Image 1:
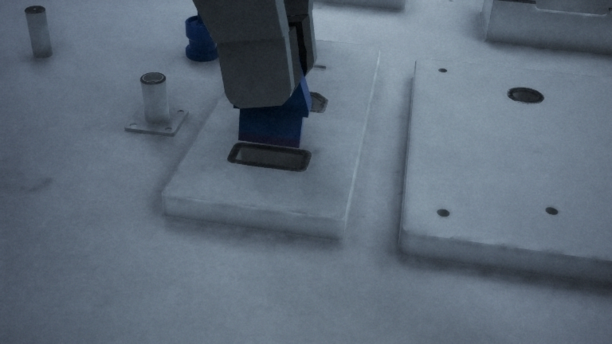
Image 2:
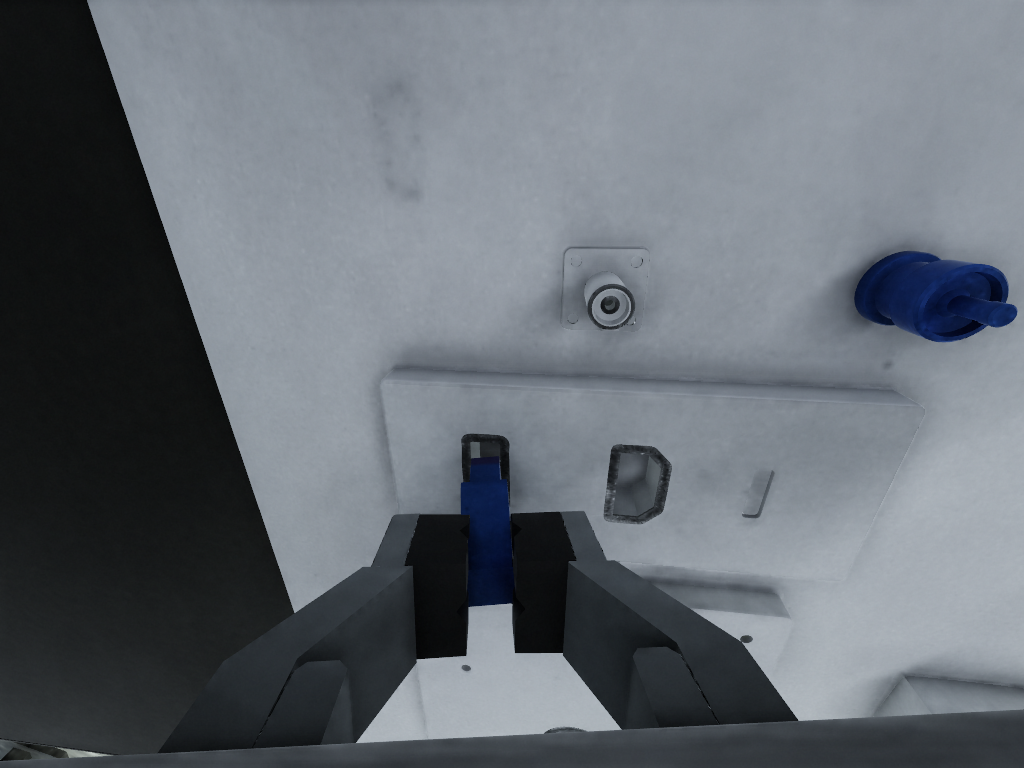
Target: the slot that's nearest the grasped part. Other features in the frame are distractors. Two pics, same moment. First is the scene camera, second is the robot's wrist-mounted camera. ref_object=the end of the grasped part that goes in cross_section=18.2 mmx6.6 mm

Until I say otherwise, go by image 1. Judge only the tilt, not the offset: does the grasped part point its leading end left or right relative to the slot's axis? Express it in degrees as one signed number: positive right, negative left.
-4.0
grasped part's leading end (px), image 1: (270,140)

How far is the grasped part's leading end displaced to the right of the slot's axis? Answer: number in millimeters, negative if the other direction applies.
0
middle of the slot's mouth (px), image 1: (269,156)
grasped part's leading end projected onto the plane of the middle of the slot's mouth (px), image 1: (270,153)
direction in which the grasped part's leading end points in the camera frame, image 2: [-0.06, -0.44, 0.90]

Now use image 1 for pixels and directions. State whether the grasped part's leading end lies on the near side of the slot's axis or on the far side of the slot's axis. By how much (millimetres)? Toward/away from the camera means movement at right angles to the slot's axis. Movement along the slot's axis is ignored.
2 mm to the far side

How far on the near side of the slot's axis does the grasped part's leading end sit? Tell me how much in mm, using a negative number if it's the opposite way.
-2

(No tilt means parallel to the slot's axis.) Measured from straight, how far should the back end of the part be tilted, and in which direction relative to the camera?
9.3°, toward the camera
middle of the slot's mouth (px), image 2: (486,475)
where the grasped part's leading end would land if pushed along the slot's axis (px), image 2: (491,475)

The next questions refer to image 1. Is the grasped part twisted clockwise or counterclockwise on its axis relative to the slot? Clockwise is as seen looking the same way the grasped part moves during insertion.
counterclockwise

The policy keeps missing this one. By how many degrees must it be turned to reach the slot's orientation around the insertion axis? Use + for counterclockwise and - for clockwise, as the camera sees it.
-3.5°
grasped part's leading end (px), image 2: (488,487)
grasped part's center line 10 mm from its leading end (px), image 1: (272,108)
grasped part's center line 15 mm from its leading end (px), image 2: (489,536)
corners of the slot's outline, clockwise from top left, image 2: (469,441), (500,443), (501,506), (473,504)
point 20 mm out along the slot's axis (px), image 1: (269,96)

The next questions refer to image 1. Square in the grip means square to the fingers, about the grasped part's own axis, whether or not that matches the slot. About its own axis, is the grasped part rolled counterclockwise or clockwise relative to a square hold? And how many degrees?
6.0° counterclockwise
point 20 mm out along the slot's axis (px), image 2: (468,535)
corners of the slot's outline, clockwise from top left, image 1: (240,146), (303,153), (299,167), (234,159)
